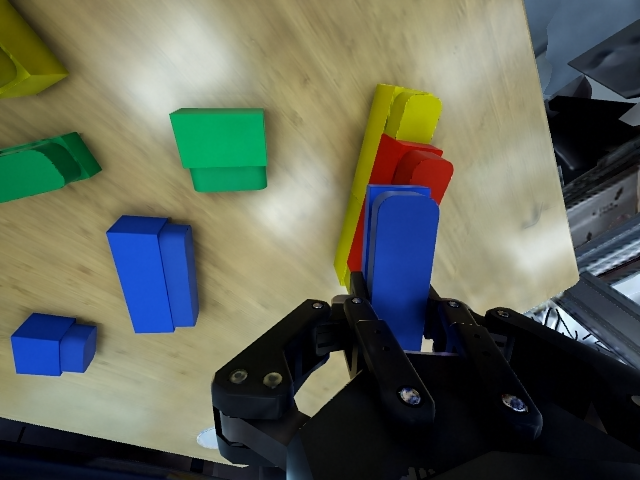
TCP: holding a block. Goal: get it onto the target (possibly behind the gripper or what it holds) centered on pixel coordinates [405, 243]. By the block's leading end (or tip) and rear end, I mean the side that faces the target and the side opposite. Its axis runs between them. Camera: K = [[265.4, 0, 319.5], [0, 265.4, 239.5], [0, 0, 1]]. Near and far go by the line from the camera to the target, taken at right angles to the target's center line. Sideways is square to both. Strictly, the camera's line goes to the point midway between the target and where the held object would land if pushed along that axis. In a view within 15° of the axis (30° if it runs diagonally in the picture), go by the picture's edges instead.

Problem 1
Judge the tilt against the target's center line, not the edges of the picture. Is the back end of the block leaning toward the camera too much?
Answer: Yes

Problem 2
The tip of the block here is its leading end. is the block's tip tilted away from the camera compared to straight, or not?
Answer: yes

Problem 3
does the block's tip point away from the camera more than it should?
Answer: yes

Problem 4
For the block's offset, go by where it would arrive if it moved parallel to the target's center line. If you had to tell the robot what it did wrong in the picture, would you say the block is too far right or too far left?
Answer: I'd say it's too far left.

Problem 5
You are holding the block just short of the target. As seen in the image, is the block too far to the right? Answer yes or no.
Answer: No

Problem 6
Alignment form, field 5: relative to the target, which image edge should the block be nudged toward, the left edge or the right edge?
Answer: Right edge

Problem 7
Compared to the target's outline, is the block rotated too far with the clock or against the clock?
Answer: against

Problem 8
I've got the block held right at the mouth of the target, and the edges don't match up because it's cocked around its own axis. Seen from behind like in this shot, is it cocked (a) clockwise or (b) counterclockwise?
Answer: b

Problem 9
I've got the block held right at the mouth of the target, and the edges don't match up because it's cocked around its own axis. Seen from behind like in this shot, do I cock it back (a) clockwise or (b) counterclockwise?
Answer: a
